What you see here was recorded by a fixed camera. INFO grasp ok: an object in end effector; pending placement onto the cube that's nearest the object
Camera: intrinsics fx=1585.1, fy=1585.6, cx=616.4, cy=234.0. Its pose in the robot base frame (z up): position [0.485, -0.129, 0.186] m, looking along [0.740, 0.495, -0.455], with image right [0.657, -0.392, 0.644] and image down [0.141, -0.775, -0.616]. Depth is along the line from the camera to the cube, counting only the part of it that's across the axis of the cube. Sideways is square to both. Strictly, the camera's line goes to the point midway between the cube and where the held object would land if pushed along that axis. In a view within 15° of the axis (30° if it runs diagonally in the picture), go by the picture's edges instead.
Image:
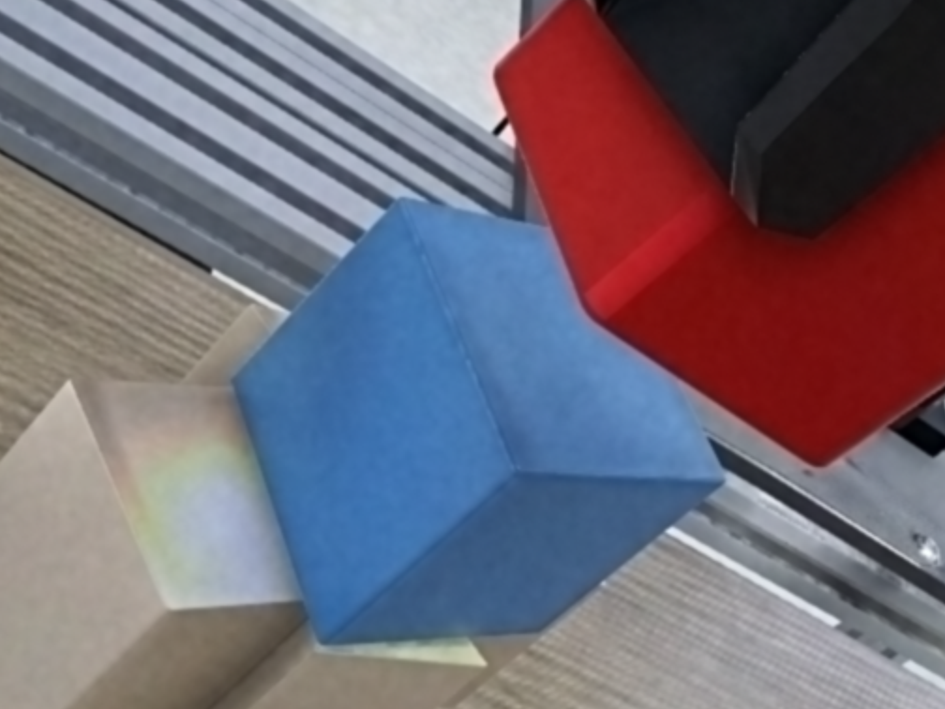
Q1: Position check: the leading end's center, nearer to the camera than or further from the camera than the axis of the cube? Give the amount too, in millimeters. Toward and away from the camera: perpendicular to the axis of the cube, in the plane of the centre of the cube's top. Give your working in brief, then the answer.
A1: Leading end at [700, 230], cube at [568, 340]
Gap along the axis ≈ 23.7 mm
Pushed straight on, it lands at [520, 397]
Its miss has a component of 74.0 px nearer to the camera
Scale that way ≈ 5.85 px/mm
Offset = 74.0 / 5.85 = 12.6 mm
Final answer: 12.6 mm nearer

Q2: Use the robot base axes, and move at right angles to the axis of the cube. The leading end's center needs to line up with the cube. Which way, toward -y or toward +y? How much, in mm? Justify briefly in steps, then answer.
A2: Move toward the bottom of the picture ≈ -0.8 mm, along [0.53, -0.85, 0.00]
Move further from the camera ≈ 12.7 mm, along [0.85, 0.53, 0.00]
y: -0.8 × -0.85 + 12.7 × 0.53 = 7.4 mm
Final answer: 7.4 mm +y

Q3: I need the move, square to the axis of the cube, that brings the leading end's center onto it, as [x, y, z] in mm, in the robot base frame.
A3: [10.3, 7.4, 0.0]

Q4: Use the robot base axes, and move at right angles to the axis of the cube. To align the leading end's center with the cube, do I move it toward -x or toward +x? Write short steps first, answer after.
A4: Move toward the bottom of the picture ≈ -0.8 mm, along [0.53, -0.85, 0.00]
Move further from the camera ≈ 12.7 mm, along [0.85, 0.53, 0.00]
x: -0.8 × 0.53 + 12.7 × 0.85 = 10.4 mm
Final answer: +x

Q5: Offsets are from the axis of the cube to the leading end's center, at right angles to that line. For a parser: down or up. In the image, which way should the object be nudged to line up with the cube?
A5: up

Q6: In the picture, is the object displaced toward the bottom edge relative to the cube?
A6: Yes

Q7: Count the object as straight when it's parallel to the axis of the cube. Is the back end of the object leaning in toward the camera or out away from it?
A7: toward

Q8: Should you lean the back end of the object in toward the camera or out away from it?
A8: away

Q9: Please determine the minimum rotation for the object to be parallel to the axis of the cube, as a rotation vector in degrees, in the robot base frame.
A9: [-3, 0, 0]

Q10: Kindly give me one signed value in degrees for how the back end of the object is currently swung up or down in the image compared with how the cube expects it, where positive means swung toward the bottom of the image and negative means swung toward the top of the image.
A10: +3°

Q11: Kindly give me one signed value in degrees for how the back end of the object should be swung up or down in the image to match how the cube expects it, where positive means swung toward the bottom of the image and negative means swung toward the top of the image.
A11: -3°
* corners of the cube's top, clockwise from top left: [395, 190], [610, 236], [734, 482], [515, 473]
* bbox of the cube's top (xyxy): [395, 190, 734, 482]
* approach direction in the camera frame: [-0.64, 0.62, 0.45]
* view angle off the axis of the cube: 59 degrees
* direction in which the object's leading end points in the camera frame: [-0.66, 0.57, 0.48]
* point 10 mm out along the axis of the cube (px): [637, 276]
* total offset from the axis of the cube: 12.7 mm
